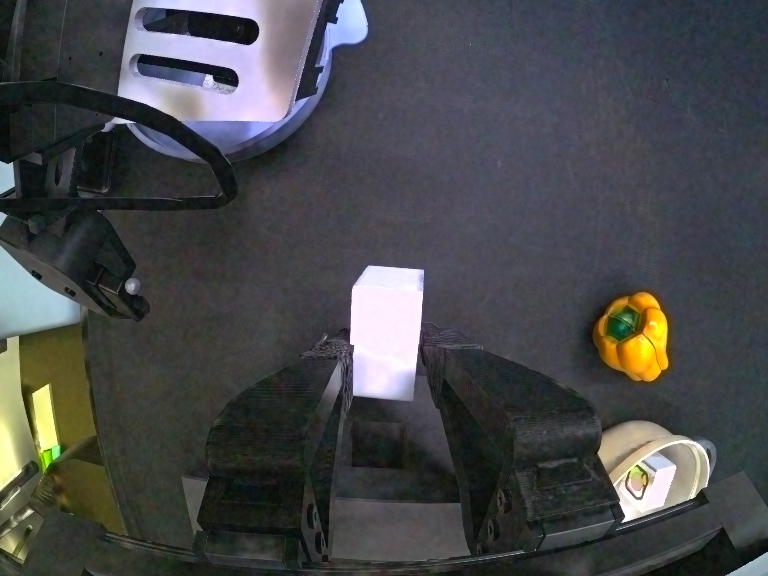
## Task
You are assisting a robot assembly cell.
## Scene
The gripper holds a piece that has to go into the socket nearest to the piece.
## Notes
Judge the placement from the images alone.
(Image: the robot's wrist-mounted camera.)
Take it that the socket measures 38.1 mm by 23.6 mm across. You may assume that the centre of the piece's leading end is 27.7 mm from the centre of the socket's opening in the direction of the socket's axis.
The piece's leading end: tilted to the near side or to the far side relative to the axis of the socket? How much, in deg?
Far side, 8°
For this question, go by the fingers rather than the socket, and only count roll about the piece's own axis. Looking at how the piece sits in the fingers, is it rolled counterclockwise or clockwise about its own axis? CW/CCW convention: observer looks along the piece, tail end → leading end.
Clockwise
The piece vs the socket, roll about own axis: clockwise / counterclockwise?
Clockwise
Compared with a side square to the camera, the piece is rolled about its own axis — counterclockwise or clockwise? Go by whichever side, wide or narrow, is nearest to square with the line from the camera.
Clockwise
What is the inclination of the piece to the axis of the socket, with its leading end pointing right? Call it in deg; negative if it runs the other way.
-1
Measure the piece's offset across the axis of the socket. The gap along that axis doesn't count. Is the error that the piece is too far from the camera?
Yes
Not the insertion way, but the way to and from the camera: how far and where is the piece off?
2.0 mm too far from the camera
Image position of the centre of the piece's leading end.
(385, 376)
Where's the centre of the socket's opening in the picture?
(378, 442)
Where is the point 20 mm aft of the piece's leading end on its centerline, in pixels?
(389, 327)
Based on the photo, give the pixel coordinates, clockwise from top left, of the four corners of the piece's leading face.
(364, 354), (415, 359), (412, 404), (348, 397)
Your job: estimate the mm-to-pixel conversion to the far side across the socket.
1.2
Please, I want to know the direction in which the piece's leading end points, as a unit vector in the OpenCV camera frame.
[-0.06, 0.97, 0.25]
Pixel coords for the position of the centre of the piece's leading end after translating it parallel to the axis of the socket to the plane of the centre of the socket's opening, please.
(382, 440)
